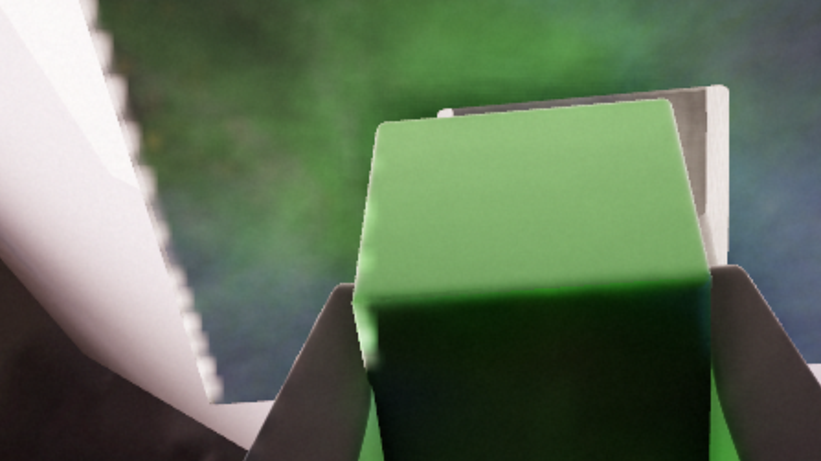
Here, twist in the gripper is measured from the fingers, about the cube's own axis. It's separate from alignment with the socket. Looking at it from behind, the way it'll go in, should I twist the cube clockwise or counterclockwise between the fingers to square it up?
clockwise
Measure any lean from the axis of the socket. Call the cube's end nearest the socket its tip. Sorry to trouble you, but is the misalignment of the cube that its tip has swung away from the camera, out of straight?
Yes
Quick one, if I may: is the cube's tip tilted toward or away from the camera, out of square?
Away
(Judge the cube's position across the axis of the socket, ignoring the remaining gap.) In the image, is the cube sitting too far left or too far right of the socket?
Left
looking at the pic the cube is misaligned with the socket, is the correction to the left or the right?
to the right
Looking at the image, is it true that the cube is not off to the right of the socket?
Yes
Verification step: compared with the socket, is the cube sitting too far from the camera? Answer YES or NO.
NO
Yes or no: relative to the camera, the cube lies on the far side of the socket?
No
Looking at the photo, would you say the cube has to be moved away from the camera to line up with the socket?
Yes
